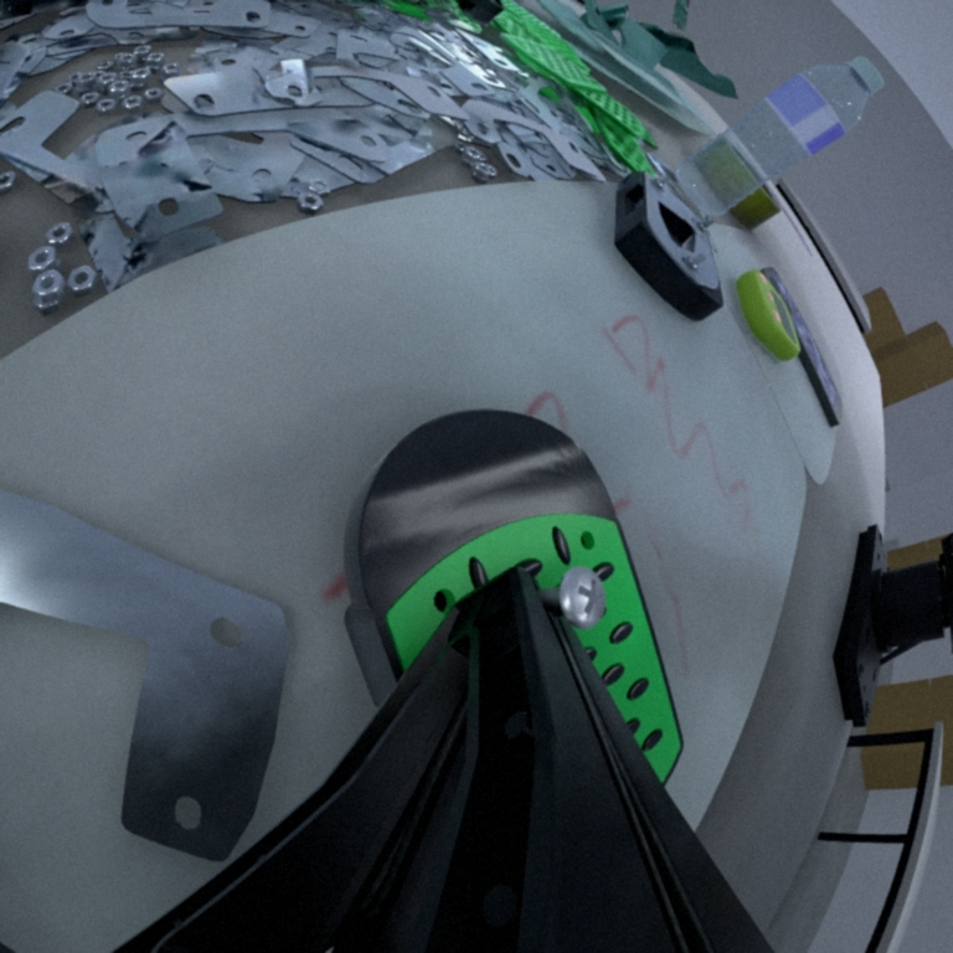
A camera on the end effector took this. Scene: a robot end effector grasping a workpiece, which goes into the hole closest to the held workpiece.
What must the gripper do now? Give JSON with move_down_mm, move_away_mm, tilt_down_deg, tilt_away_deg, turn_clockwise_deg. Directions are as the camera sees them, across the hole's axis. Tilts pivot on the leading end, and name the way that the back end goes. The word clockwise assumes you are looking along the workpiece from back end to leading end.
{"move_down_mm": -2.6, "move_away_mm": -0.3, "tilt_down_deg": 1, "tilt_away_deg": -3, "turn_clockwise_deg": 0}
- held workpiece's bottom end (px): (453, 614)
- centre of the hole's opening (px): (444, 601)
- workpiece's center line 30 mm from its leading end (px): (585, 597)
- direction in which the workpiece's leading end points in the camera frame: [-0.57, 0.30, 0.76]
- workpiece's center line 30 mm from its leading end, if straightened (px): (576, 603)
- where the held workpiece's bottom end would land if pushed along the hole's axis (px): (447, 615)
